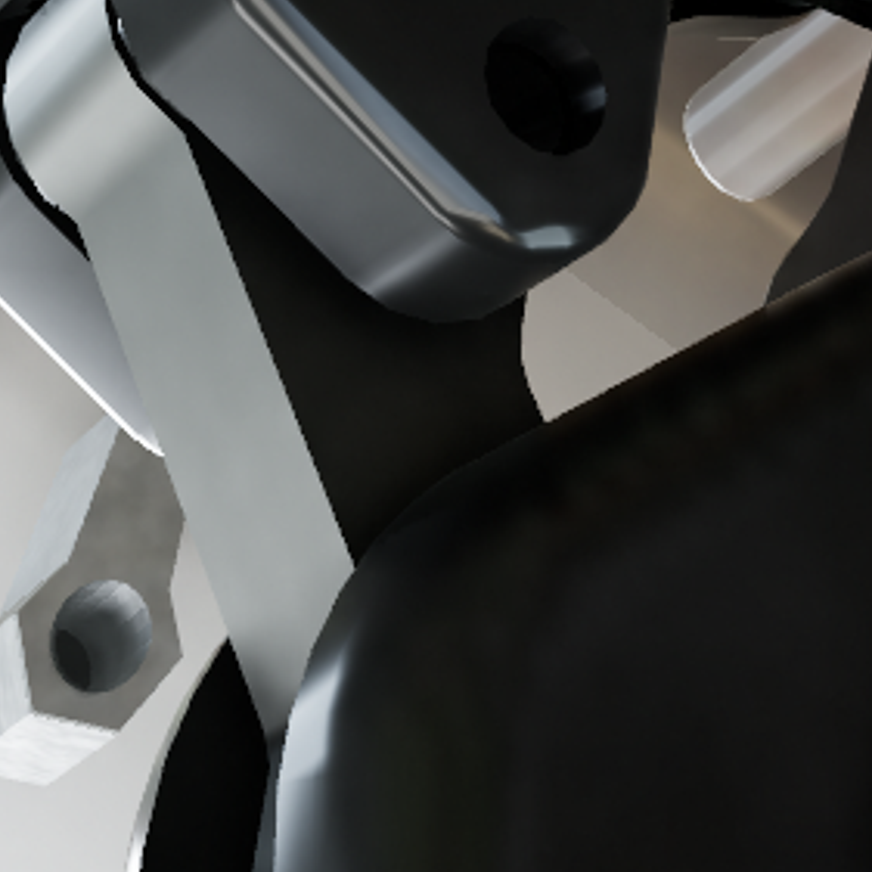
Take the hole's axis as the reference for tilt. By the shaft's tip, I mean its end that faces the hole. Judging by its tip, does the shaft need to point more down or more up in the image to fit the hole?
up
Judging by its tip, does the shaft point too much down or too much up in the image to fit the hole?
down
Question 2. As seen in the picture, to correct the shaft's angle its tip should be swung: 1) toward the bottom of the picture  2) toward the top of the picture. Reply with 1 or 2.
2
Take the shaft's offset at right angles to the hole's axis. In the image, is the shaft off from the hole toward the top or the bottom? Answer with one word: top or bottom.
top
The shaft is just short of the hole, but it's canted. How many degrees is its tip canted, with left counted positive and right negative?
+5.0°
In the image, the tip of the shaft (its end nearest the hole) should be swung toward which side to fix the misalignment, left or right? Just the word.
right
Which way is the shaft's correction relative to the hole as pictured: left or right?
Left
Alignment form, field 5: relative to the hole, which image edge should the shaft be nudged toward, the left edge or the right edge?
Left edge
